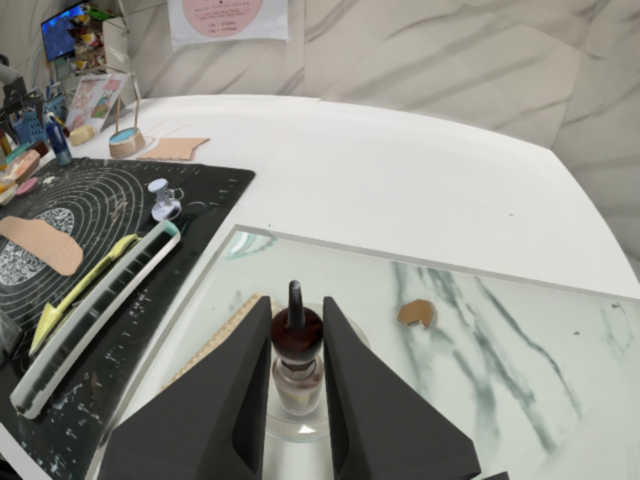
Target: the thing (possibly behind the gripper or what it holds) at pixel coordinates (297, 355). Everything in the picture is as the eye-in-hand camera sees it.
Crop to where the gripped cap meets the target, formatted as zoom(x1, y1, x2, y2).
zoom(240, 270, 370, 400)
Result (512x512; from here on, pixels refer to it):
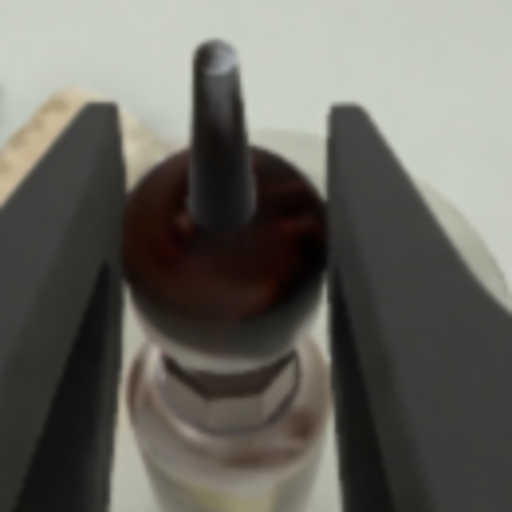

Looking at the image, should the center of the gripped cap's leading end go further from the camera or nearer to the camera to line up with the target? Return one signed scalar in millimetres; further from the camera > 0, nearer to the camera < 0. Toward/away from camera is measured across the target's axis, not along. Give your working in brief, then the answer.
Lower end at (226, 288), target at (227, 337)
Gap along the axis ≈ 9.8 mm
Pushed straight on, it lands at (229, 325)
Its miss has a component of 12.4 px further from the camera
Scale that way ≈ 8.0 px/mm
Offset = 12.4 / 8.0 = 1.6 mm
Answer: -1.6
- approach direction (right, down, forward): [-0.04, 0.71, 0.70]
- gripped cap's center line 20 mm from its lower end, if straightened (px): (221, 195)
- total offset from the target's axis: 1.6 mm
